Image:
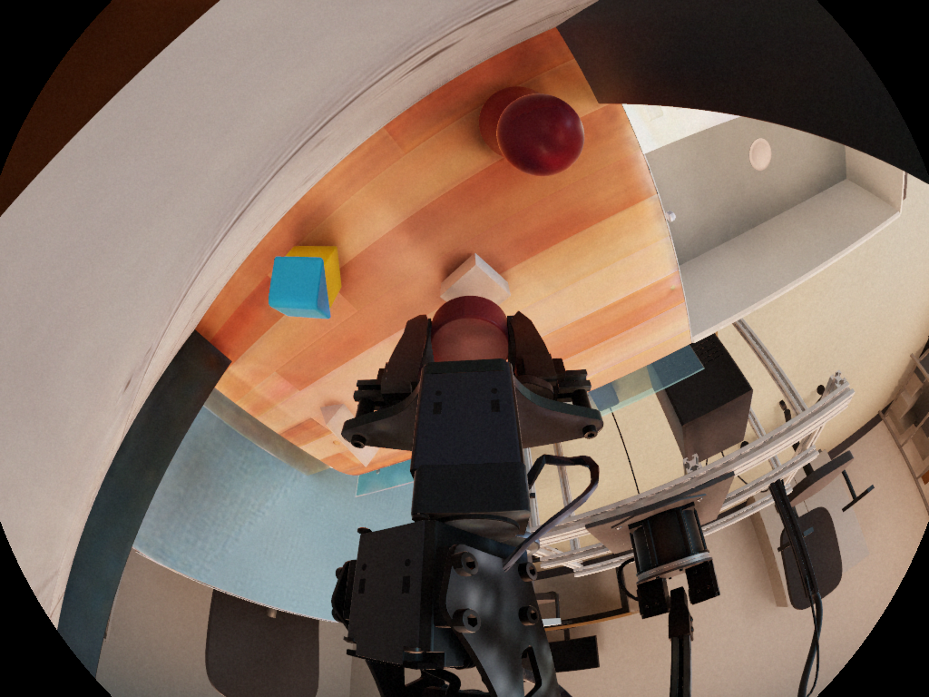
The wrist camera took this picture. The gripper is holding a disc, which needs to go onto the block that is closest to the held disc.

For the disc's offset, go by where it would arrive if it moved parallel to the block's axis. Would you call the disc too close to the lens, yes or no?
No
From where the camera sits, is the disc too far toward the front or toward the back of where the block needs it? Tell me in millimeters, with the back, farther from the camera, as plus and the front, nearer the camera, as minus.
+2.8 mm
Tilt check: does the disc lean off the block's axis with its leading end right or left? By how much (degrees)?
0.6° right
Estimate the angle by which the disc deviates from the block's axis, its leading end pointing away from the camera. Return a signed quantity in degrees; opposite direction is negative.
2.3
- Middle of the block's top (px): (475, 296)
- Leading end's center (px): (469, 328)
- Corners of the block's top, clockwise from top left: (438, 296), (475, 263), (511, 295), (474, 324)
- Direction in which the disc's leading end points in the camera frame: [0.00, -0.64, 0.77]
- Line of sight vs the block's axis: 33.2°
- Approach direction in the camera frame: [-0.01, -0.67, 0.74]
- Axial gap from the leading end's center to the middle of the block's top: 2.57 cm
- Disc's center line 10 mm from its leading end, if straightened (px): (470, 340)
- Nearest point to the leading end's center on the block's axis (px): (477, 323)
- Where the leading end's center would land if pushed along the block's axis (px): (469, 300)
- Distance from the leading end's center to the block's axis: 0.47 cm
